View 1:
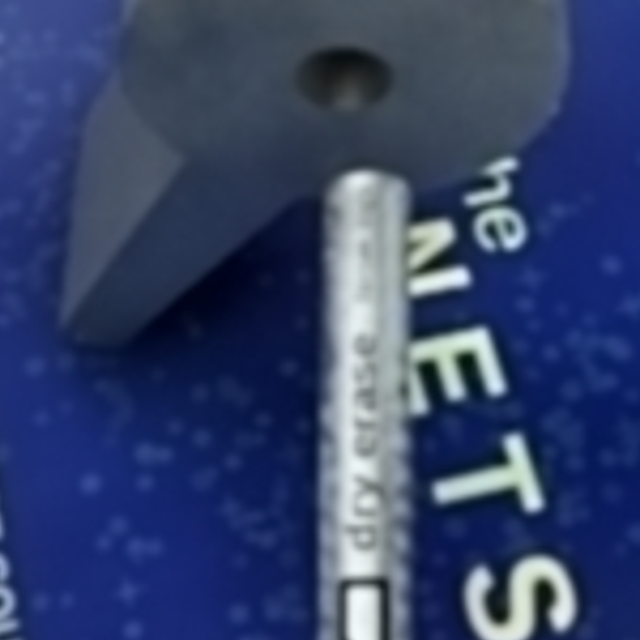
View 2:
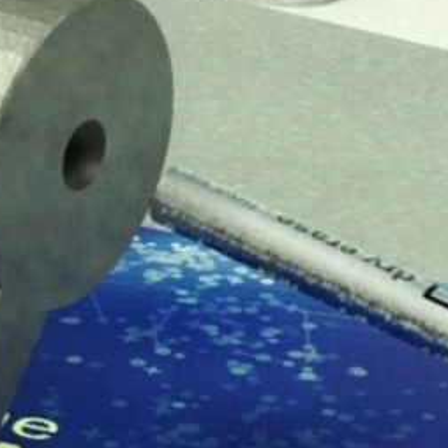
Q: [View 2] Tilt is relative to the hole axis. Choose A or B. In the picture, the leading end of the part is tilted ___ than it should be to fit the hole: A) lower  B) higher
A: B
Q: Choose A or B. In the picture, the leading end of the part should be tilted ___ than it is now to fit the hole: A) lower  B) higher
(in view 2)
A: A
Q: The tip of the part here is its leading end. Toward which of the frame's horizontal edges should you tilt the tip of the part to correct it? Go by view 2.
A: Toward the bottom edge
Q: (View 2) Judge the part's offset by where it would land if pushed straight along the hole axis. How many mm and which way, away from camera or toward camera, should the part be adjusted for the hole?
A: 4.2 mm toward the camera.
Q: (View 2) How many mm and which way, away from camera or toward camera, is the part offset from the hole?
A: 4.2 mm away from the camera.
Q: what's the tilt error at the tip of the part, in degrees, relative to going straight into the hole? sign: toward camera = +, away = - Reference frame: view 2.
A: +4°
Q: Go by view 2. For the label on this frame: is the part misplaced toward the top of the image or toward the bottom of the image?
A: Bottom
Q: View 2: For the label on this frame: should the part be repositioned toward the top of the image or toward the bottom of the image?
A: Top
